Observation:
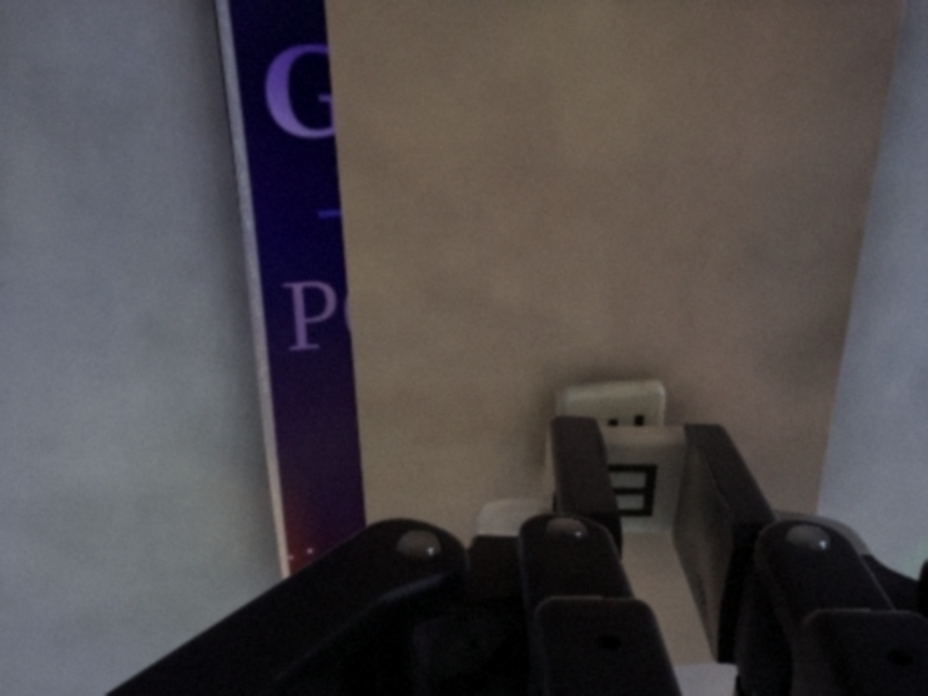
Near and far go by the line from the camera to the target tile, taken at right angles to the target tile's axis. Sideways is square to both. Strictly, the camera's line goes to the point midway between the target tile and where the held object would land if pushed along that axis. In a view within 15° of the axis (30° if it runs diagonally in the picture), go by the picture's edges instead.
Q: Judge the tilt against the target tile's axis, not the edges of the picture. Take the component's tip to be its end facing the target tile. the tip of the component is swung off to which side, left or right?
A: right
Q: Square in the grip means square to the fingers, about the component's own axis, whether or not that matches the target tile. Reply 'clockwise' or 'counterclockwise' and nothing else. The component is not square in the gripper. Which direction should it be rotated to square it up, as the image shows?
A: clockwise
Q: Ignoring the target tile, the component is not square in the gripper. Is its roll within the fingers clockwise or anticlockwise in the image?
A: Anticlockwise
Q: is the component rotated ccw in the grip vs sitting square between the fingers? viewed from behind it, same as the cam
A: yes
